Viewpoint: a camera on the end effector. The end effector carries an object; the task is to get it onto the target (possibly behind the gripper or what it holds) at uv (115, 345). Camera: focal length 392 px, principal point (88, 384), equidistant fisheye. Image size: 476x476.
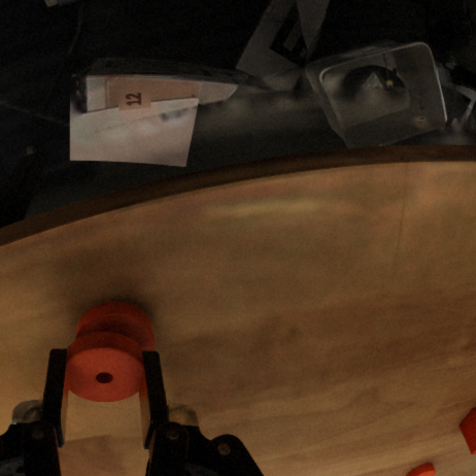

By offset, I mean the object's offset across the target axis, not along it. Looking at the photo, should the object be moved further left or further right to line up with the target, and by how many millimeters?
Further right, 4.7 mm
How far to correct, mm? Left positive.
-4.7 mm
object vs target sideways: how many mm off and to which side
4.7 mm, left
